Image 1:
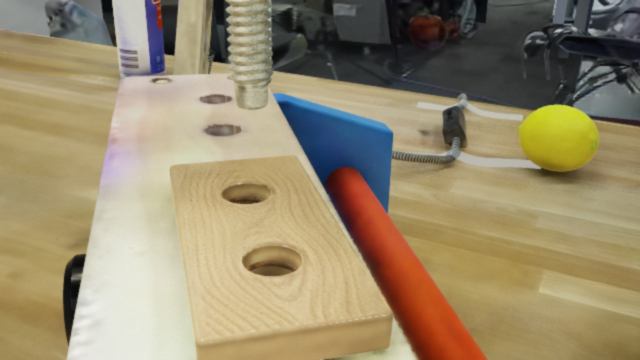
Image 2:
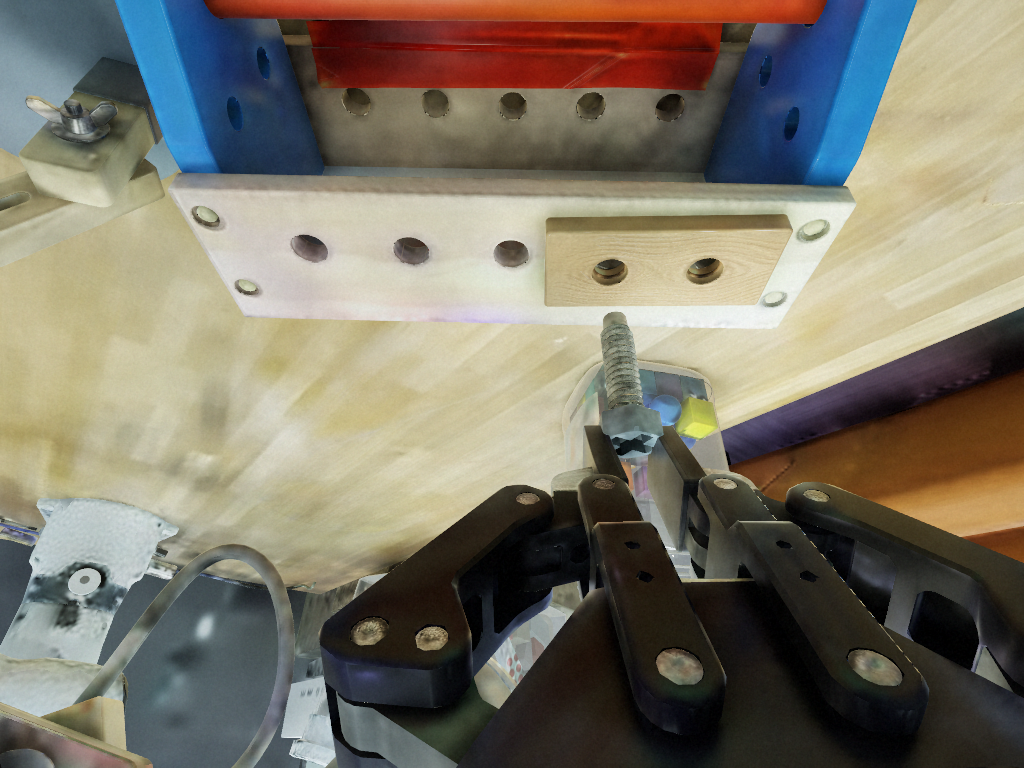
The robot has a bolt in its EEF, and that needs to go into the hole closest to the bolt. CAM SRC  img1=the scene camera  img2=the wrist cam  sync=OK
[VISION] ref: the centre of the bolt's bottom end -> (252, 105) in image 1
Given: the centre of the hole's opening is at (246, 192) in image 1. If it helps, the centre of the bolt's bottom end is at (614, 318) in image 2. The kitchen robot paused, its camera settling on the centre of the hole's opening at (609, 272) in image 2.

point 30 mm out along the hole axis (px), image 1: (243, 88)
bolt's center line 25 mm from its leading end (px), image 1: (248, 9)
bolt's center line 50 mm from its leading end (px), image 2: (630, 442)
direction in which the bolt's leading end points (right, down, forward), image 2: [0.00, -0.84, 0.55]
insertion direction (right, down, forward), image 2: [0.02, -0.83, 0.56]
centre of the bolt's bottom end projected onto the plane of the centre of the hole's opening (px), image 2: (608, 268)
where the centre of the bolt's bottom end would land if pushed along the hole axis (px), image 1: (254, 191)

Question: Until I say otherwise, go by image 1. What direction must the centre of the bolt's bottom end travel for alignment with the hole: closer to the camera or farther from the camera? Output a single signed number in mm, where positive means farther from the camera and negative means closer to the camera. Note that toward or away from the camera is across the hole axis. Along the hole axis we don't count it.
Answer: -1.0

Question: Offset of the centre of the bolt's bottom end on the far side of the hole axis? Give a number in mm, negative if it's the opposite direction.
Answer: +1.0

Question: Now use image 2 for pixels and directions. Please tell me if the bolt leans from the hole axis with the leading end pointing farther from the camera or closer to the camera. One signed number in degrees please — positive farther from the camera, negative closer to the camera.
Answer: -1
